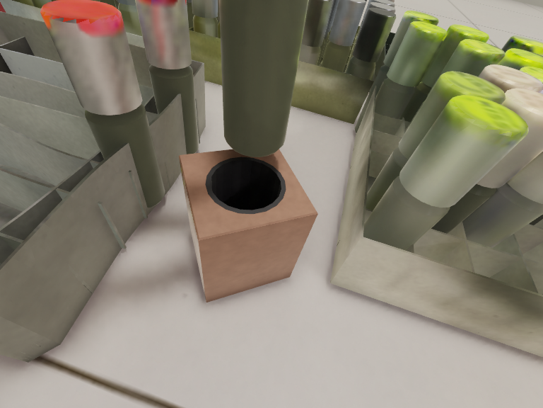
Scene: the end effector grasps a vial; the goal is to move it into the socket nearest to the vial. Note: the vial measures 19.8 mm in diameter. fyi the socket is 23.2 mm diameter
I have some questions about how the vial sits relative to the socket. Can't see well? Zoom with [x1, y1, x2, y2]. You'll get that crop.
[130, 0, 420, 290]
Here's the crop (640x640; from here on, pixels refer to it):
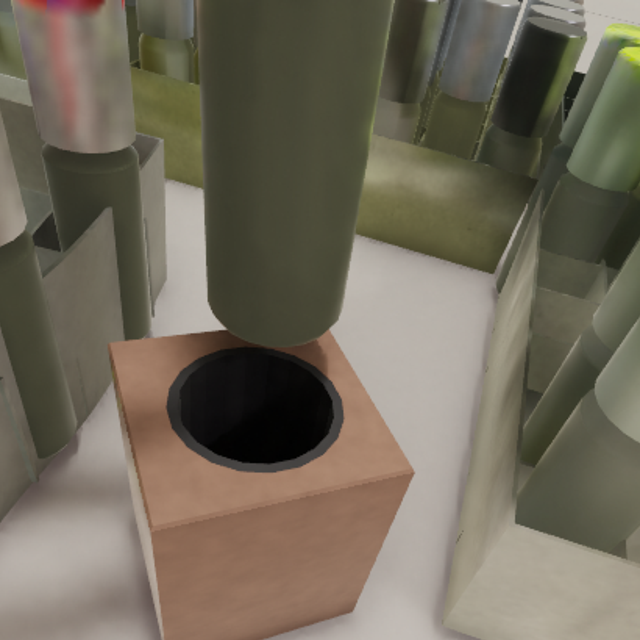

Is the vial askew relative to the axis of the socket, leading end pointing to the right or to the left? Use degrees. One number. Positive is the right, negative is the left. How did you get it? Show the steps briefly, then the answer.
Leading end at (274, 310)
30 mm back along its center line: (289, 83)
If it were straight, that would be at (299, 86)
The difference has a component of 10.3 px to the left
At about 9.01 px/mm, that's 10.3 / 9.01 = 1.1 mm
Its tail end leans asin(1.1 / 30) = 2° that way, so its leading end points to the right
=> +2

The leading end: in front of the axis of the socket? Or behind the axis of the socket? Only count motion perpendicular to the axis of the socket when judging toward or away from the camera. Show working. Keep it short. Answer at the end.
Leading end at (274, 310), socket at (257, 403)
Gap along the axis ≈ 9.2 mm
Pushed straight in, it lands at (269, 358)
Its miss has a component of 46.6 px away from the viewer
Scale that way ≈ 4.31 px/mm
Offset = 46.6 / 4.31 = 10.8 mm
=> behind

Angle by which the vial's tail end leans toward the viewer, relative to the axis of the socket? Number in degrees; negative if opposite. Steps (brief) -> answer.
Leading end at (274, 310)
30 mm back along its center line: (289, 83)
If it were straight, that would be at (299, 86)
The difference has a component of 1.3 px away from the viewer
At about 2.96 px/mm, that's 1.3 / 2.96 = 0.4 mm
Its tail end leans asin(0.4 / 30) = 1° that way, so its leading end points toward the viewer
=> -1

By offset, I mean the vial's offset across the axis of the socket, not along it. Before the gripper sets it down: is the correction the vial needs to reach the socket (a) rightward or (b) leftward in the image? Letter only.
b

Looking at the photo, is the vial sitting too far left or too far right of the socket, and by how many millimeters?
Too far right, 1.2 mm

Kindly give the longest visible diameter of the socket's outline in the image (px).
155 px

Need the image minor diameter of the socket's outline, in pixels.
109 px

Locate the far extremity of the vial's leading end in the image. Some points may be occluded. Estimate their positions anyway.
(278, 276)

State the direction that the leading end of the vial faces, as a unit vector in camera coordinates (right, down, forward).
[-0.10, 0.66, 0.74]

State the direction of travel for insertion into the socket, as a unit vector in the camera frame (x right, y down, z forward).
[-0.14, 0.65, 0.75]

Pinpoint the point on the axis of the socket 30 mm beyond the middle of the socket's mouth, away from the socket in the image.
(276, 210)

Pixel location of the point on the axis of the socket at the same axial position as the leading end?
(261, 356)
